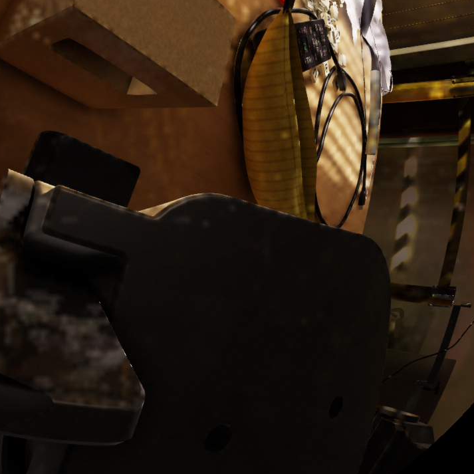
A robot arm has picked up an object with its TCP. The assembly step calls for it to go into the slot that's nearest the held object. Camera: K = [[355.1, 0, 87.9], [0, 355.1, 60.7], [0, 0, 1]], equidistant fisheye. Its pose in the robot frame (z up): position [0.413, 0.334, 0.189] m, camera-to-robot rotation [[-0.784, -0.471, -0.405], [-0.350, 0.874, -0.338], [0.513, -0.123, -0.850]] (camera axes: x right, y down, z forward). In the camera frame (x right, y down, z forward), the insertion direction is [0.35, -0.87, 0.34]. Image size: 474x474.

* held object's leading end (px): (93,148)
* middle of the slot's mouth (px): (103,70)
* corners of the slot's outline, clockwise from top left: (44,45), (70,37), (159,93), (127,95)
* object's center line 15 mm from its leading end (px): (79,183)
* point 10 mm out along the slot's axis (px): (94,91)
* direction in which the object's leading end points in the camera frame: [0.36, -0.89, 0.29]
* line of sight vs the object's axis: 86°
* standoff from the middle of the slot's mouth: 32.1 mm
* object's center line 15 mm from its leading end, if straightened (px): (79,184)
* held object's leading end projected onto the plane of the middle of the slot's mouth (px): (120,76)
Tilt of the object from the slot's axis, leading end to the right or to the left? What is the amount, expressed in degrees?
right, 1°
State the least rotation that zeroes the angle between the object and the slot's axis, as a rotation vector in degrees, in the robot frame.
[3, 0, -1]
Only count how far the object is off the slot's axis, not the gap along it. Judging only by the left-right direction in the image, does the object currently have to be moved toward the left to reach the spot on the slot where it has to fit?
Yes
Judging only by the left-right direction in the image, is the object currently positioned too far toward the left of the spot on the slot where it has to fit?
No
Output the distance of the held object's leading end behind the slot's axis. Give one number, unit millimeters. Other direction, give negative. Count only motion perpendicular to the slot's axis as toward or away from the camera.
-0.6
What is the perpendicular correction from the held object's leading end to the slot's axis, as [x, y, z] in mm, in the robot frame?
[6.2, 0.0, -4.3]
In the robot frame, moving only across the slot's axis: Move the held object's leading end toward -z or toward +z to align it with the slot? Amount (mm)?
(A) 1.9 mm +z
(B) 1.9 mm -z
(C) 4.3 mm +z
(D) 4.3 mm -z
D
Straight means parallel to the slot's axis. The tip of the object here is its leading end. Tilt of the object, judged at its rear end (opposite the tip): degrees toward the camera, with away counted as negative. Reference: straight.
-3°
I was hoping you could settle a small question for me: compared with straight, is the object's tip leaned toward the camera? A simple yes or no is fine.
Yes
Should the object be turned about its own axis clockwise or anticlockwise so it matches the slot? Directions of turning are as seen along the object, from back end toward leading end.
anticlockwise
